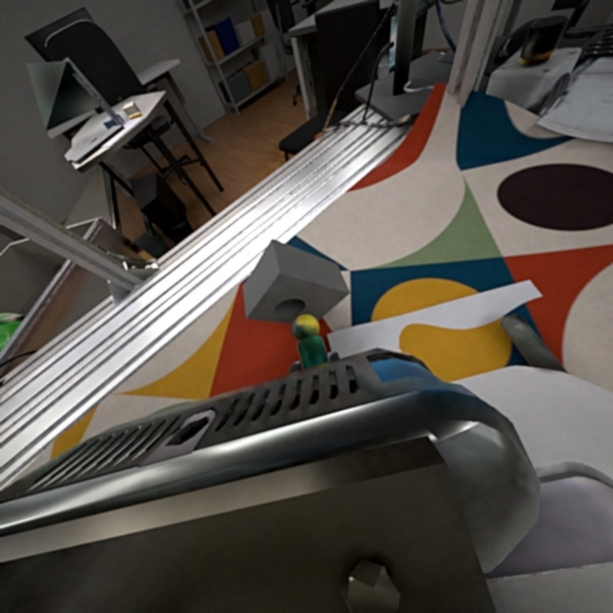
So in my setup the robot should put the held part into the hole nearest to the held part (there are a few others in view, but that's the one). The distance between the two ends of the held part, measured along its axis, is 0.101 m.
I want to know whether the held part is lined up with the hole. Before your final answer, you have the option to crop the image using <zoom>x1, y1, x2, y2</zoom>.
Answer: <zoom>220, 240, 350, 370</zoom>
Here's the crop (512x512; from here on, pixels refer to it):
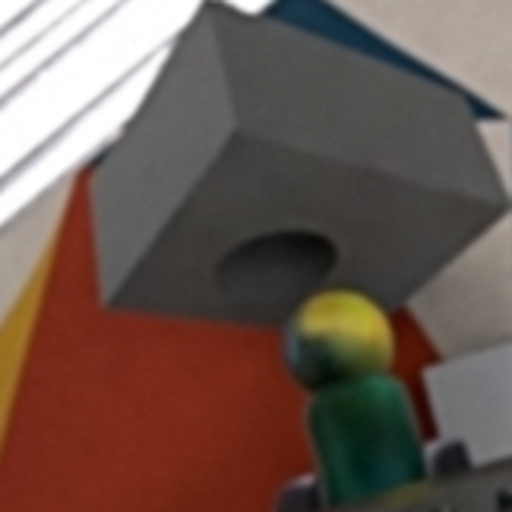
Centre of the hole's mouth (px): (276, 267)
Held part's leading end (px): (322, 296)
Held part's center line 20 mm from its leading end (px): (345, 375)
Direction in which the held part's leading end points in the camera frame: [-0.28, -0.91, 0.31]
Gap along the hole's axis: 11.3 mm
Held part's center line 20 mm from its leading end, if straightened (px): (342, 369)
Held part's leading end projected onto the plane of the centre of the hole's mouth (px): (311, 258)
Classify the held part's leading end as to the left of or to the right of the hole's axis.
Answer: Right
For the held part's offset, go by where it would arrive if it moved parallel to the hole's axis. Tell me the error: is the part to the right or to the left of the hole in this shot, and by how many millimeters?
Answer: To the right, 9.1 millimeters
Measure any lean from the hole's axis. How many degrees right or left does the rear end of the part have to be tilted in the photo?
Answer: 2° left.
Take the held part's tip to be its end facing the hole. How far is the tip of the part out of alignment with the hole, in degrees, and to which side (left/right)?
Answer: 2 degrees, left
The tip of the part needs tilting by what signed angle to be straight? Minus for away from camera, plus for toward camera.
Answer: -14°
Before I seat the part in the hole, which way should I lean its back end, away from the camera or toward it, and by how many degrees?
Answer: Toward the camera, by 14 degrees.
